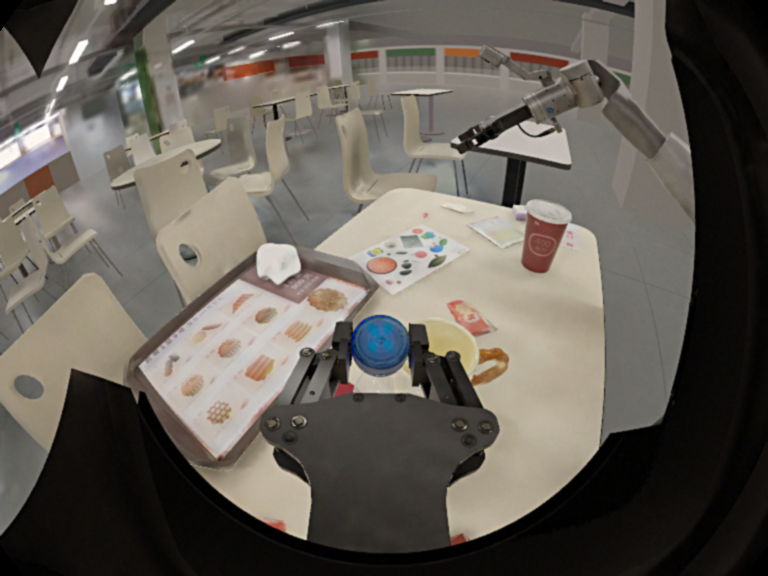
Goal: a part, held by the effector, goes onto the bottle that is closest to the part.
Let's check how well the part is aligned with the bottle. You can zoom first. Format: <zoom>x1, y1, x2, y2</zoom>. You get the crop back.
<zoom>310, 290, 430, 410</zoom>
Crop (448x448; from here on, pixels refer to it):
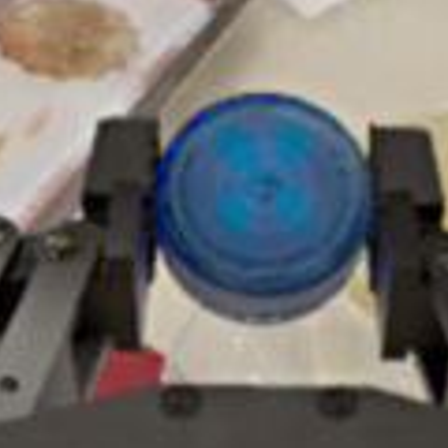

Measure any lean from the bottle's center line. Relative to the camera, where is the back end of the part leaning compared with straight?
Toward the camera

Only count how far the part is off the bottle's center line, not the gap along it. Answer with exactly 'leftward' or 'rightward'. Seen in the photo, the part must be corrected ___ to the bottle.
rightward

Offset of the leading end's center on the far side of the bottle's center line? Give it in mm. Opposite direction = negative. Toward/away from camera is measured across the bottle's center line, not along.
-1

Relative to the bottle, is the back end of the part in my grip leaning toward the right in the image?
Yes
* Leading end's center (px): [261, 227]
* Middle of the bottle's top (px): [326, 267]
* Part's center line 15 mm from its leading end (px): [264, 192]

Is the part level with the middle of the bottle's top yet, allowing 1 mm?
No
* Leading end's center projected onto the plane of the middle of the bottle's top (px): [265, 275]
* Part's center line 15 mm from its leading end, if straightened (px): [255, 161]
